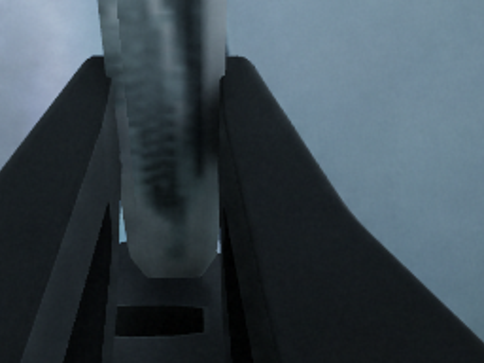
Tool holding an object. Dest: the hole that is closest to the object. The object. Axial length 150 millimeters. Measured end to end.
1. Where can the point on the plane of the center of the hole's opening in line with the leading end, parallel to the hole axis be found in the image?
[174, 287]
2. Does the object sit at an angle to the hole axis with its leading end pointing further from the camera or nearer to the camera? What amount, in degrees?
Further, 20°
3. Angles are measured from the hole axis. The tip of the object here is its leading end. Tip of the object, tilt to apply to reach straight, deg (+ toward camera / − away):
20°
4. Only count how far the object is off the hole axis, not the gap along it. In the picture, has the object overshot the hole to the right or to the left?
It has overshot to the right.
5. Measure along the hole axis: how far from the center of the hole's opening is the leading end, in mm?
4 mm
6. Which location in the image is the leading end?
[173, 264]
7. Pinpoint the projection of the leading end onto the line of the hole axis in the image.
[151, 297]
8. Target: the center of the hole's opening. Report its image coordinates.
[152, 320]
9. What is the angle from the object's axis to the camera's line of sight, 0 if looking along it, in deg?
25°
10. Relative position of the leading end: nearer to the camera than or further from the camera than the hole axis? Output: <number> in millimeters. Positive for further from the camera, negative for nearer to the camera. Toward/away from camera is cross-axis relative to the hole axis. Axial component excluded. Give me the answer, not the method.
5
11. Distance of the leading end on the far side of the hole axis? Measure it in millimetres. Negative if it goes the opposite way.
5
